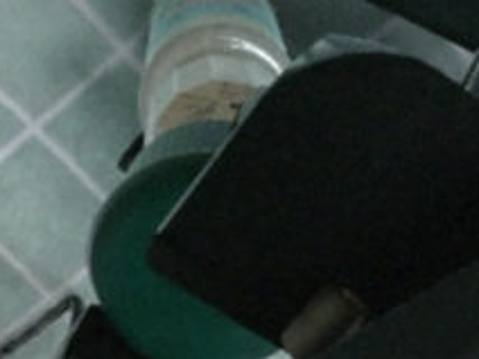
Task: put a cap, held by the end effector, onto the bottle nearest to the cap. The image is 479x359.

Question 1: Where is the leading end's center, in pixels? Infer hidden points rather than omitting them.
[215, 208]
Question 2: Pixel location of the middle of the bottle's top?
[222, 150]
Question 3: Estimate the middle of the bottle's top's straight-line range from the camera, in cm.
16.9 cm
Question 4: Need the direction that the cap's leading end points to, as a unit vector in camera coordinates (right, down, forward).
[0.05, -0.31, 0.95]
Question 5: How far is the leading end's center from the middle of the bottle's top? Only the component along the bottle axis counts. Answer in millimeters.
21.2 mm
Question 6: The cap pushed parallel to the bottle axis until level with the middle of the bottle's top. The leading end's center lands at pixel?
[212, 160]
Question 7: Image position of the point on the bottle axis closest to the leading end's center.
[227, 197]
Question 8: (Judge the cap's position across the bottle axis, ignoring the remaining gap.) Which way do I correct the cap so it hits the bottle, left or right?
right
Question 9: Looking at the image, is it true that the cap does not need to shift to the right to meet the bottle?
No
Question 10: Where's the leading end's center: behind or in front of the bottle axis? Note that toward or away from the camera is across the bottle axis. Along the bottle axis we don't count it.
behind
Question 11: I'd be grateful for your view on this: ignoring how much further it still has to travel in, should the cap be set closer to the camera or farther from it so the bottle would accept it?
closer
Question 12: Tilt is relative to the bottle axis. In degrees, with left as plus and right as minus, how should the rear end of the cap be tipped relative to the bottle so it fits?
-4°
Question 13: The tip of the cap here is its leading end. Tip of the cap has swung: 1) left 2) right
2
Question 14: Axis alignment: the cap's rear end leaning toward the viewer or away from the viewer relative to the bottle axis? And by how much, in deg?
2° toward
